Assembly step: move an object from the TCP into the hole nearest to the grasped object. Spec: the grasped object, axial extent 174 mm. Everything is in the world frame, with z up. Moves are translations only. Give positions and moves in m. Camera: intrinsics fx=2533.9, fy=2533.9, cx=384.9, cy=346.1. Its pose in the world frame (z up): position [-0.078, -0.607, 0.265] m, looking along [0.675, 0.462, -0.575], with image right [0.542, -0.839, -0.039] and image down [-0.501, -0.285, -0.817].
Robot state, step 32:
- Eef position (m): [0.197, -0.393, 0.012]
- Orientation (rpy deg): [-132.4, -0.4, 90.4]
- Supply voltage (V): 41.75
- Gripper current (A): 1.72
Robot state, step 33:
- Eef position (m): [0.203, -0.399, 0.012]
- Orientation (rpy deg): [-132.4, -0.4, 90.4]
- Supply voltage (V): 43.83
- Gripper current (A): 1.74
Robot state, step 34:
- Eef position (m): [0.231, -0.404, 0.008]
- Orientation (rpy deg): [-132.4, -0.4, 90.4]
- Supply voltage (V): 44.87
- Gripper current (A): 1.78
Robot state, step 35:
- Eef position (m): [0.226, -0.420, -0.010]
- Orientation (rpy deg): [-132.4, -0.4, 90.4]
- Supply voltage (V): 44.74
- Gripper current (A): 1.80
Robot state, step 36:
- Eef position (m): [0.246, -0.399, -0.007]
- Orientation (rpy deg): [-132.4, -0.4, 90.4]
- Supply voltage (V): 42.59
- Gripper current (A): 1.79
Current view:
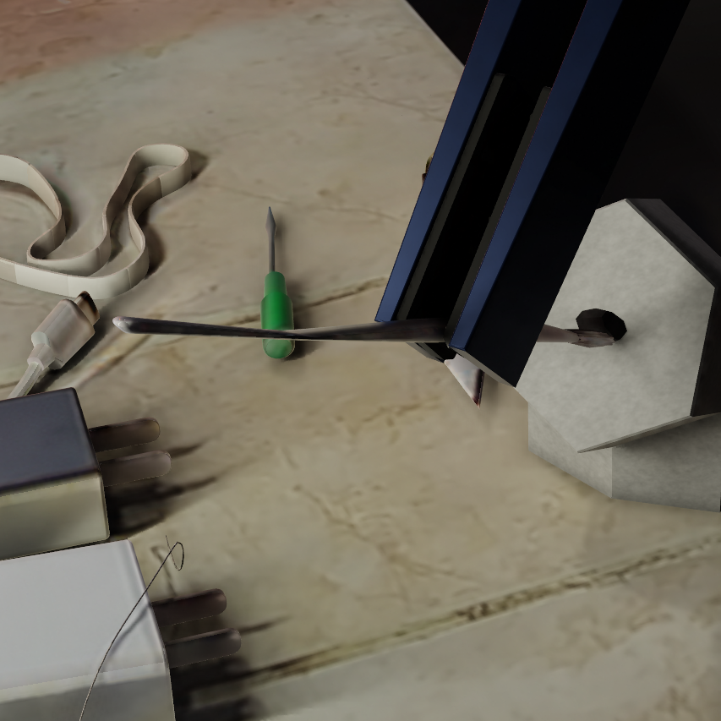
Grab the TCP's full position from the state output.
[0.246, -0.399, -0.007]
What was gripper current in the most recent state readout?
1.79 A
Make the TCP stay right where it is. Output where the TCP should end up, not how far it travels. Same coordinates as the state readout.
[0.246, -0.399, -0.007]
